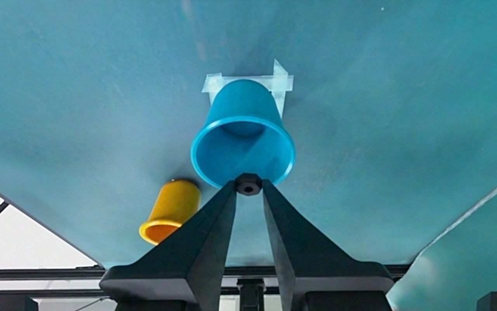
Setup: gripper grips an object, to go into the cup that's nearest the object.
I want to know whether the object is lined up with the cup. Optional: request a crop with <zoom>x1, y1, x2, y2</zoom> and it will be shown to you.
<zoom>150, 50, 330, 230</zoom>
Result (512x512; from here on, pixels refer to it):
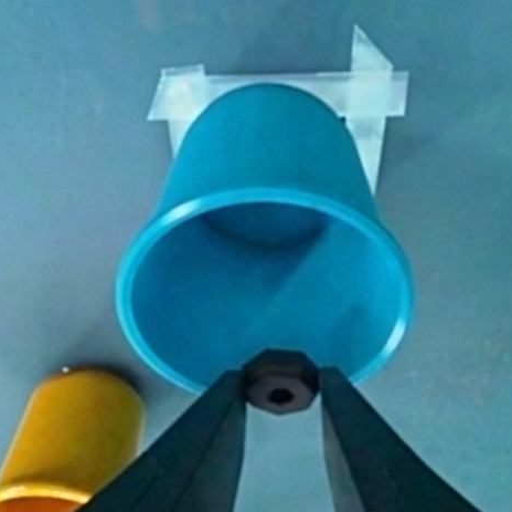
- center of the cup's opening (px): (266, 318)
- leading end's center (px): (281, 372)
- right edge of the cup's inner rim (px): (402, 318)
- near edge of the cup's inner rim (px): (265, 201)
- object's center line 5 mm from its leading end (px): (280, 389)
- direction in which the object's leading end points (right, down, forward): [0.04, -0.68, 0.73]
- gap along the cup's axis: 8.1 mm
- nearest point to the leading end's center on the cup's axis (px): (265, 343)
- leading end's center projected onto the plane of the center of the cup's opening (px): (281, 346)

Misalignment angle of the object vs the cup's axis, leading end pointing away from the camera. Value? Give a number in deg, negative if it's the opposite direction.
-1

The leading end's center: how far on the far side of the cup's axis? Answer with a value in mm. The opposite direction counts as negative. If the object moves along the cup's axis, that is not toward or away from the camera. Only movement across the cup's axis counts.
9.8

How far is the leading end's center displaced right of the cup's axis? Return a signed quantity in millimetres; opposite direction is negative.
3.6

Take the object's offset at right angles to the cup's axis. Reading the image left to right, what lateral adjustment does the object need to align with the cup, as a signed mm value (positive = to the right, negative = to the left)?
-3.6 mm

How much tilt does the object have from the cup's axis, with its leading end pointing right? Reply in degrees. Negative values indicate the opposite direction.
2
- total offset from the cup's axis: 10.4 mm
